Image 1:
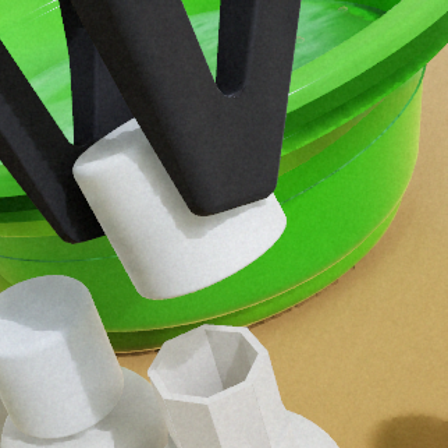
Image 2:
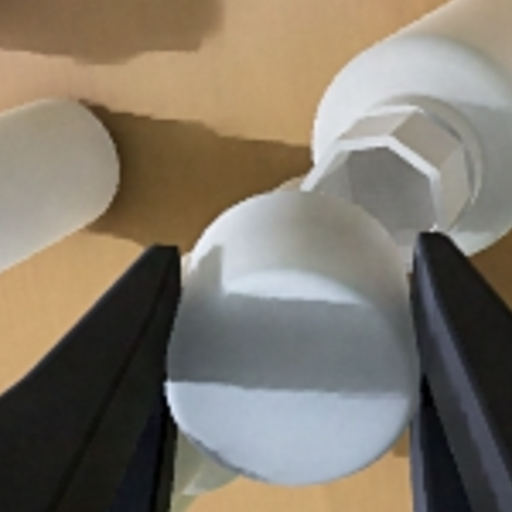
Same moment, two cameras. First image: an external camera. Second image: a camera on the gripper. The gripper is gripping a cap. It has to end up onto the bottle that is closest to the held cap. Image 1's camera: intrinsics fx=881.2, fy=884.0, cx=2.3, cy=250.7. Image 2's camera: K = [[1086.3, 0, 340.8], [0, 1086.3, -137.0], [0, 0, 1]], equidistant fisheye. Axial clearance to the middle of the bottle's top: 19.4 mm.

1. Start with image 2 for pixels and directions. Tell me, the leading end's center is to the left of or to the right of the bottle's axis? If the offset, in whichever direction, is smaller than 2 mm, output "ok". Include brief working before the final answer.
Leading end at (297, 289), bottle at (373, 207)
Gap along the axis ≈ 19.4 mm
Pushed straight on, it lands at (346, 237)
Its miss has a component of 27.0 px to the left
Scale that way ≈ 7.48 px/mm
Offset = 27.0 / 7.48 = 3.6 mm
Answer: Left
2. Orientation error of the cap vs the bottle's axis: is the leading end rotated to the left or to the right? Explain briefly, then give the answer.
Leading end at (297, 289)
20 mm back along its center line: (292, 375)
If it were straight, that would be at (229, 360)
The difference has a component of 60.0 px to the right
At about 9.75 px/mm, that's 60.0 / 9.75 = 6.2 mm
Its back end leans asin(6.2 / 20) = 18° that way, so its leading end points to the left
Answer: Left
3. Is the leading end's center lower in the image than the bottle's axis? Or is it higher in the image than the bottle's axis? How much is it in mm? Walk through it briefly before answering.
Leading end at (297, 289), bottle at (373, 207)
Gap along the axis ≈ 19.4 mm
Pushed straight on, it lands at (346, 237)
Its miss has a component of 32.7 px toward the bottom of the picture
Scale that way ≈ 7.23 px/mm
Offset = 32.7 / 7.23 = 4.5 mm
Answer: Lower, 4.5 mm
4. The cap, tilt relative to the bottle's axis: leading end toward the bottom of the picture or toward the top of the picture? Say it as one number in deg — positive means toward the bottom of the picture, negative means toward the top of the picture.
-3
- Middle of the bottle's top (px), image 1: (205, 362)
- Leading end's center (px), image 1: (210, 255)
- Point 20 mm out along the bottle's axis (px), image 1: (174, 266)
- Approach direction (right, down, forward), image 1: [0.35, 0.81, 0.48]
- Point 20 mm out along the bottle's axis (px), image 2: (325, 258)
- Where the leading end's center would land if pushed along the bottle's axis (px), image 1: (238, 349)
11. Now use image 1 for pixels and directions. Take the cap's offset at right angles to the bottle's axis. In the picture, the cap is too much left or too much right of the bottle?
Too much right
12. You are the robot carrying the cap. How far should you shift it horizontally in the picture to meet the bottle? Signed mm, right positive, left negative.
-5.7 mm
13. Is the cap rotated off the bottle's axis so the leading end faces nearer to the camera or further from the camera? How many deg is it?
Nearer, 15°
